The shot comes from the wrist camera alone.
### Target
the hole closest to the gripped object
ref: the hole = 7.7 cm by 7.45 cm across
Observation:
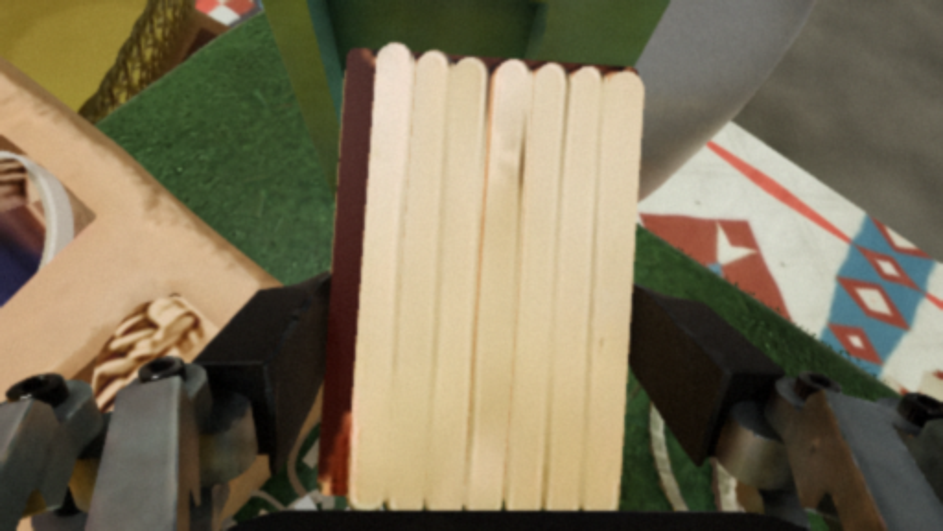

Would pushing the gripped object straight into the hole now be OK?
No. Swing the gripped object's tail end 22 deg closer to the camera, pivoting on its leading end. Shift the gripped object 19.8 mm left and 17.2 mm farther from the camera. Then guide it straight in.
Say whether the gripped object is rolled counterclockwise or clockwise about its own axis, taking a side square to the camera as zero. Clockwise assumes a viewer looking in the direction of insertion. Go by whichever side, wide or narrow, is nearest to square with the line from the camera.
clockwise
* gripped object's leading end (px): (483, 107)
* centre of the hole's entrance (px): (428, 84)
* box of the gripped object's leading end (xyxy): [337, 38, 650, 146]
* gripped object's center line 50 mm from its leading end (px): (478, 260)
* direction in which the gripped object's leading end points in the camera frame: [0.04, -1.00, 0.01]
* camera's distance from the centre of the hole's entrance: 17.9 cm
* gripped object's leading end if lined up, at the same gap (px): (424, 138)
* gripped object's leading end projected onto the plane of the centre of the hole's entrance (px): (483, 50)
